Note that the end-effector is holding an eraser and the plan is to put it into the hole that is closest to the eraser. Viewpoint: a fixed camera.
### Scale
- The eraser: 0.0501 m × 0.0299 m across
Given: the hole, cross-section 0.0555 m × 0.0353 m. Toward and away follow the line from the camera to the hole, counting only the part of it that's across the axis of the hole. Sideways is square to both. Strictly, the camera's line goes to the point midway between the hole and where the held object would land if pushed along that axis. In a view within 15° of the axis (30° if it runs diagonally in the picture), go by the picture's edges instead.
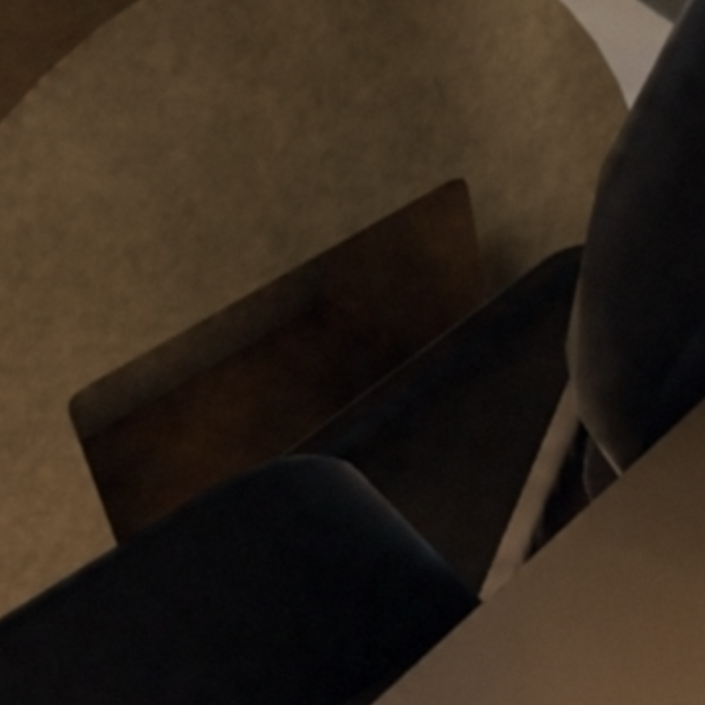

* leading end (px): (452, 447)
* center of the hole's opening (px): (304, 402)
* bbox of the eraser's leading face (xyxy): [248, 236, 632, 650]
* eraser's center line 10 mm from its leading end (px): (506, 479)
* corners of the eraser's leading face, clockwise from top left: (248, 472), (563, 236), (632, 424), (344, 650)
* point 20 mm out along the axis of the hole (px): (411, 478)
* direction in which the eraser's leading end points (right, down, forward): [-0.40, -0.30, 0.86]
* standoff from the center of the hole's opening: 10.7 mm
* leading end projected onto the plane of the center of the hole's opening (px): (395, 409)
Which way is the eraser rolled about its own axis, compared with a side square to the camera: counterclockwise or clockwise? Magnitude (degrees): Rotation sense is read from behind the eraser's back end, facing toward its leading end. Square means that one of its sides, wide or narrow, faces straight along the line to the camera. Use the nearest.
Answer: 28° clockwise
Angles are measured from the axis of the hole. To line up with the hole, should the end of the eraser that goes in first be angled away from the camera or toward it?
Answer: toward
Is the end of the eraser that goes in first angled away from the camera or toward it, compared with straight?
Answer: away
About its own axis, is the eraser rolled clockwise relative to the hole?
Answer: no
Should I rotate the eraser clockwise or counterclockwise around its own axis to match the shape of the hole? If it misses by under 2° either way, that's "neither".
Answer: clockwise
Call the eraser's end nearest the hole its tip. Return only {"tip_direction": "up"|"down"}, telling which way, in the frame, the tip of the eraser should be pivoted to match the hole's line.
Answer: {"tip_direction": "up"}
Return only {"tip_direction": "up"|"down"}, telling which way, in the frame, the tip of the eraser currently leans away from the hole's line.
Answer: {"tip_direction": "down"}
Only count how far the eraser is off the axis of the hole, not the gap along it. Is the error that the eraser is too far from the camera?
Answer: Yes
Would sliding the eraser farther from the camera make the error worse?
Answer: Yes
